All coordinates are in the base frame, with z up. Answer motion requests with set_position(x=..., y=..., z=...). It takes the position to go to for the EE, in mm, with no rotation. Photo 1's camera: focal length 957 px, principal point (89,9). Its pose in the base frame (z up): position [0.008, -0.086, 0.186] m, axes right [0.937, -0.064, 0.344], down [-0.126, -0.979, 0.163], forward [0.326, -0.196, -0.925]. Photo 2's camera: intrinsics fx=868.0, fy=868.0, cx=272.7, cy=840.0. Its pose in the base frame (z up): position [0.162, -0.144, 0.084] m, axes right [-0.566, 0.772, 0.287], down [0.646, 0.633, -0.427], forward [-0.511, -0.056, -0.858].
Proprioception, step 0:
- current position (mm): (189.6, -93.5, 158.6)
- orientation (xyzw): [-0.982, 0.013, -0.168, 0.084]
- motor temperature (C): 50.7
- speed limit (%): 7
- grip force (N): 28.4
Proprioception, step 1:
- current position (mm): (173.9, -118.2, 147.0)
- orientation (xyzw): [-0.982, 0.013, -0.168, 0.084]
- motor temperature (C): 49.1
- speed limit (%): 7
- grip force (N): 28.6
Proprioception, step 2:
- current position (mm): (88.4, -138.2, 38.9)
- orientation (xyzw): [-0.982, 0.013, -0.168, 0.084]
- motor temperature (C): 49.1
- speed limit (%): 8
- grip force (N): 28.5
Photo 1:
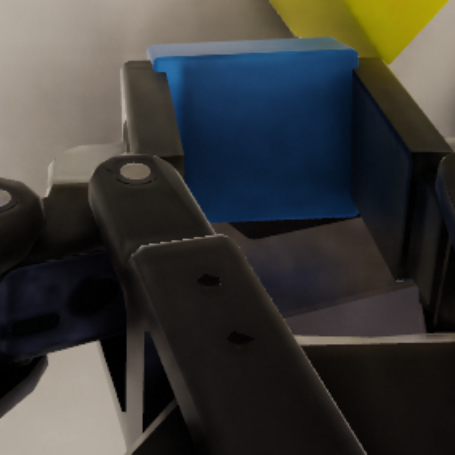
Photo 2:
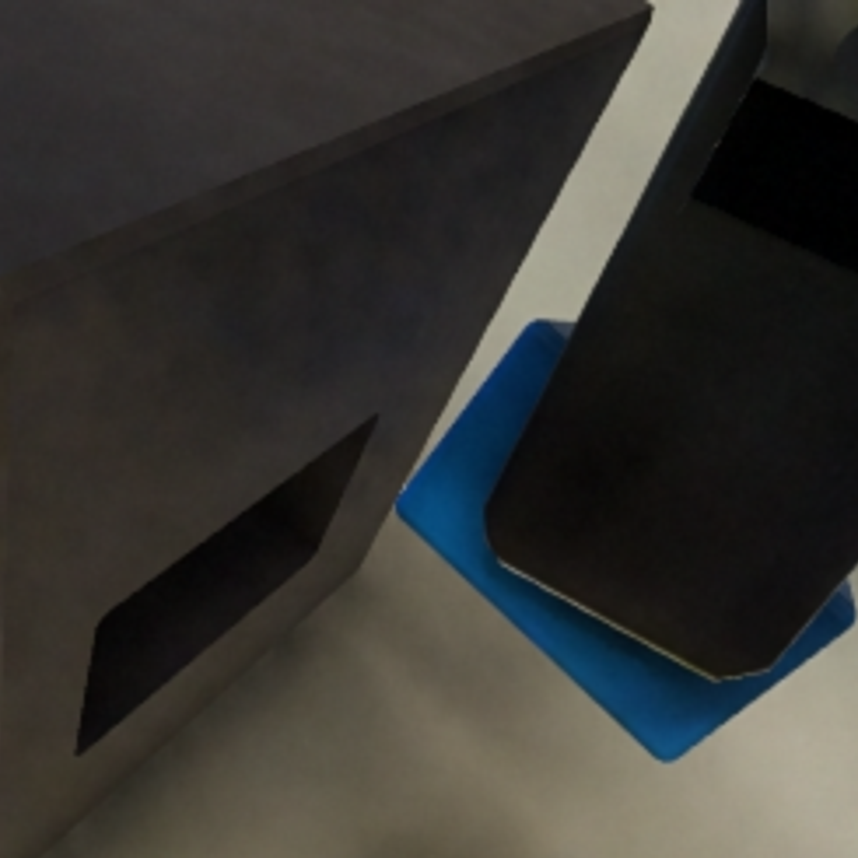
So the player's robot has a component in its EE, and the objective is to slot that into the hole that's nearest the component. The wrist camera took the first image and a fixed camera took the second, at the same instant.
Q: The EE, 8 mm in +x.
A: set_position(x=96.4, y=-138.2, z=38.9)

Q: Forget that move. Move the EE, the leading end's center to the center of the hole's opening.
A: set_position(x=110.5, y=-147.9, z=23.4)

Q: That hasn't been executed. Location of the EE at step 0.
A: (189.6, -93.5, 158.6)
